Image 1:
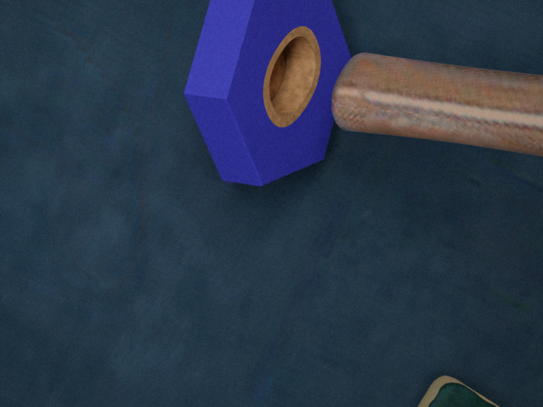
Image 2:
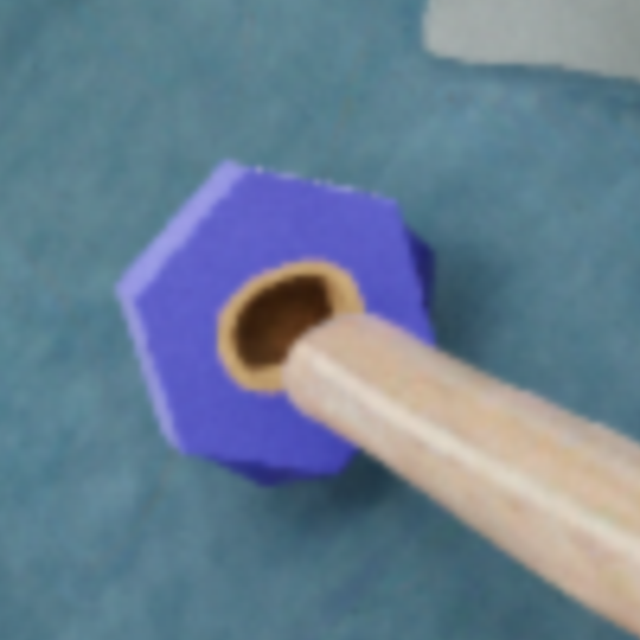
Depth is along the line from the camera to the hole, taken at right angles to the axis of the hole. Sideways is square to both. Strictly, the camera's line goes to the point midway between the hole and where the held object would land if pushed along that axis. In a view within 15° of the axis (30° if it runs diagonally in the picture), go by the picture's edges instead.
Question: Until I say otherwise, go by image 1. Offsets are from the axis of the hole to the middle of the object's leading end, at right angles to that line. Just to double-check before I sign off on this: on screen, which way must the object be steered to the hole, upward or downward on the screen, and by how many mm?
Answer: Upward, 2.4 mm
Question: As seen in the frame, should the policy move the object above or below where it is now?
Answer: Above
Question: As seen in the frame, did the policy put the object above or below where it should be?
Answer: Below
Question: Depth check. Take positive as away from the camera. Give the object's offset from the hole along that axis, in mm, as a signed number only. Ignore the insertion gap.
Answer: +5.8
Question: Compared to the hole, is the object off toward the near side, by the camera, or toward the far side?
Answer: Toward the far side, 5.8 mm.
